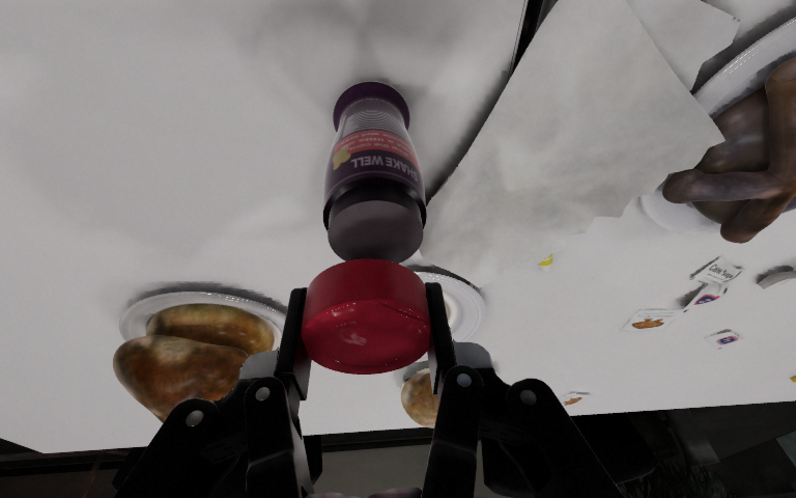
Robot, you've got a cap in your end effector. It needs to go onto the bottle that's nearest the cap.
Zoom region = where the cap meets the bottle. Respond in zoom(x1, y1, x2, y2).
zoom(270, 170, 500, 400)
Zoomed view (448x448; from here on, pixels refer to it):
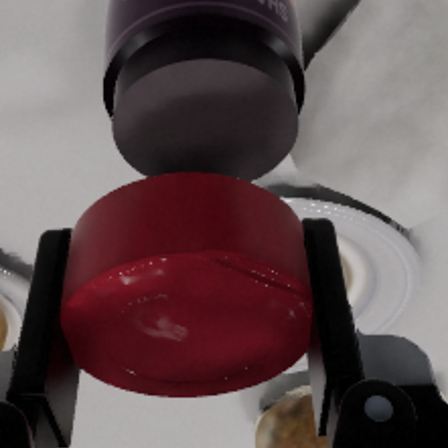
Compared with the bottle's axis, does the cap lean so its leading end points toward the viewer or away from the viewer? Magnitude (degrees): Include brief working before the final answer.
Leading end at (189, 253)
20 mm back along its center line: (190, 336)
If it were straight, that would be at (190, 339)
The difference has a component of 2.9 px toward the viewer
At about 2.55 px/mm, that's 2.9 / 2.55 = 1.1 mm
Its rear end leans asin(1.1 / 20) = 3° that way, so its leading end points away from the viewer
=> 3° away
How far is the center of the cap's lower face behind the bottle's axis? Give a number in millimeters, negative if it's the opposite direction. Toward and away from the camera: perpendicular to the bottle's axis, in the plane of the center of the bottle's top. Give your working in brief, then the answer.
Leading end at (189, 253), bottle at (206, 131)
Gap along the axis ≈ 26.0 mm
Pushed straight on, it lands at (188, 162)
Its miss has a component of 30.4 px away from the viewer
Scale that way ≈ 2.96 px/mm
Offset = 30.4 / 2.96 = 10.3 mm
=> +10.3
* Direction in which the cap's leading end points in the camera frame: [-0.07, -0.69, 0.72]
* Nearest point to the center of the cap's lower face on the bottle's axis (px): (209, 223)
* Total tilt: 3°
